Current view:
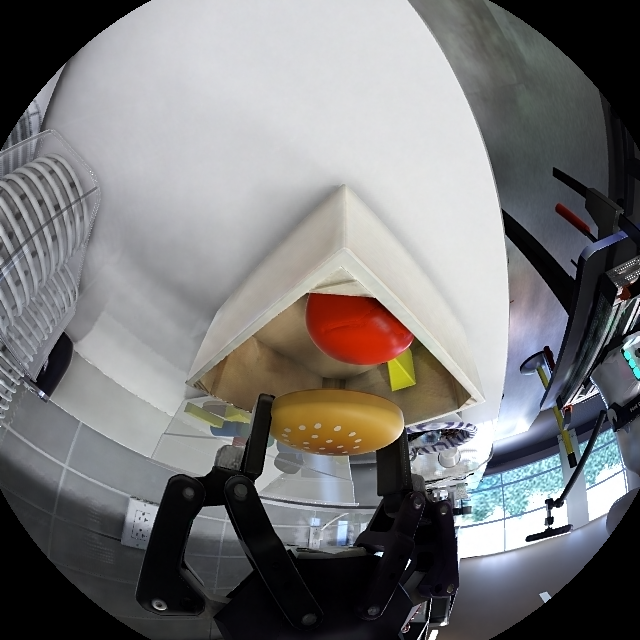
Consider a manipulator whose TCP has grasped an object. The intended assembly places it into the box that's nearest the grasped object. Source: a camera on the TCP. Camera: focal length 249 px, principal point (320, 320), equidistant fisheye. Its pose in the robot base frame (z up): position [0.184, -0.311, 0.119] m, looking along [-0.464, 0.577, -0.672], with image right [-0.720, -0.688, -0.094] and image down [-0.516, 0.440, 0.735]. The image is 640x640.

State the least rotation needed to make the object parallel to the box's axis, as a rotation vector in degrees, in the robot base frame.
[-1, 0, 0]
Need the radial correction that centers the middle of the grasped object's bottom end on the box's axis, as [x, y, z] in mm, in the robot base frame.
[-2.8, 4.3, 0.0]
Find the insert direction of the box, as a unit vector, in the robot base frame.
[0.00, 0.00, -1.00]
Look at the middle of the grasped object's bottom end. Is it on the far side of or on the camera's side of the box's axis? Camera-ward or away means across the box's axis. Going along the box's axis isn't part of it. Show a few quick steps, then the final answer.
Leading end at (334, 417), box at (333, 402)
Gap along the axis ≈ 10.5 mm
Pushed straight in, it lands at (335, 398)
Its miss has a component of 3.8 px towards the camera
Scale that way ≈ 0.75 px/mm
Offset = 3.8 / 0.75 = 5.1 mm
So: camera's side
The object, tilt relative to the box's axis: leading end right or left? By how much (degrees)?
left, 1 degree
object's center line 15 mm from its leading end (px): (332, 445)
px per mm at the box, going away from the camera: 0.7
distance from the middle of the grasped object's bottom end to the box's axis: 5.2 mm
